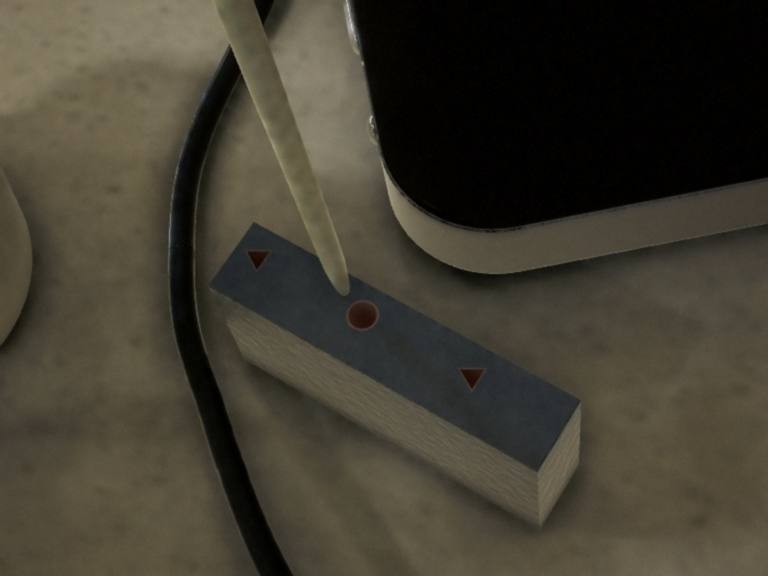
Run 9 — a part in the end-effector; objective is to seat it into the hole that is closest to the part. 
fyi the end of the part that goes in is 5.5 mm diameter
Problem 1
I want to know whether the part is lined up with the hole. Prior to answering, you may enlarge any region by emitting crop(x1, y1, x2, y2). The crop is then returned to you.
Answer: crop(270, 230, 400, 360)
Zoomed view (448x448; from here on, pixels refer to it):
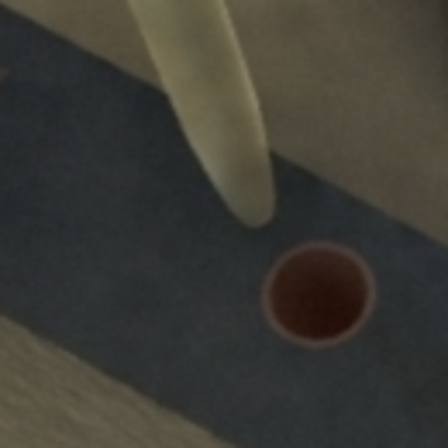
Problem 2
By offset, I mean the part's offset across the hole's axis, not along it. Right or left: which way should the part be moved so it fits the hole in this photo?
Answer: right
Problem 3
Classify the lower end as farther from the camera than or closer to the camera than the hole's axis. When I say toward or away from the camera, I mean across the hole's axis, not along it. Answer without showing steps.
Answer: Farther
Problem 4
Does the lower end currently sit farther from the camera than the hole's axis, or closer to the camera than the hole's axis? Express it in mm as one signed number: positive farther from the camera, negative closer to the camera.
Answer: +5.8
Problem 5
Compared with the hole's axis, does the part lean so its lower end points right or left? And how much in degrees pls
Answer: 2° right
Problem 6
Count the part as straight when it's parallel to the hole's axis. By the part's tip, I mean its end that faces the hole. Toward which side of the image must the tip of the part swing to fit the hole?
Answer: Left
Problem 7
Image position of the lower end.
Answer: [256, 213]
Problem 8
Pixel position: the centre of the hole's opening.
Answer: [318, 294]
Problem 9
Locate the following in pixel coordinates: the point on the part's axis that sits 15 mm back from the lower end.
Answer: [222, 121]
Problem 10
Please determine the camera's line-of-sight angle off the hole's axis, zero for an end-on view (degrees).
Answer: 24
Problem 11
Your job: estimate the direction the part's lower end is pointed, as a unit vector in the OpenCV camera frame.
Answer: [0.13, 0.41, 0.90]
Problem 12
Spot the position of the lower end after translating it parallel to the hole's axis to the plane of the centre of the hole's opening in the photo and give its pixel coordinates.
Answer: [262, 231]
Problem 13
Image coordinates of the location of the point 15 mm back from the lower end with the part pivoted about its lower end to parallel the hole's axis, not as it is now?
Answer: [229, 123]
